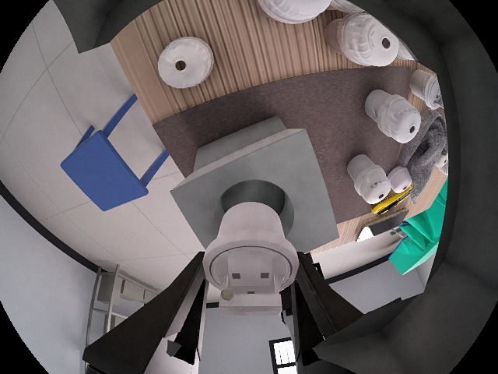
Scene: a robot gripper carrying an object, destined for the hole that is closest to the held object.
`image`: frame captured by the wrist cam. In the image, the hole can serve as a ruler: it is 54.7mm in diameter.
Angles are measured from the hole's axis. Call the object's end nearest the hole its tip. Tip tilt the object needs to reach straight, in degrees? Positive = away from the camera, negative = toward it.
+10.3°
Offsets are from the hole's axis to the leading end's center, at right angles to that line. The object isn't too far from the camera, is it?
Yes, it is.
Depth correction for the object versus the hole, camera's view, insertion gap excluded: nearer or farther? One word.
nearer
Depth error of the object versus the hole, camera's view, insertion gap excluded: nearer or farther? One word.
farther
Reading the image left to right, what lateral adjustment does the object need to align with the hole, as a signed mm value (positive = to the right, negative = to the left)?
+2.5 mm
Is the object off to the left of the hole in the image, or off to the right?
It's off to the left.
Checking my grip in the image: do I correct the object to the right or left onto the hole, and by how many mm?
Right, 2.5 mm
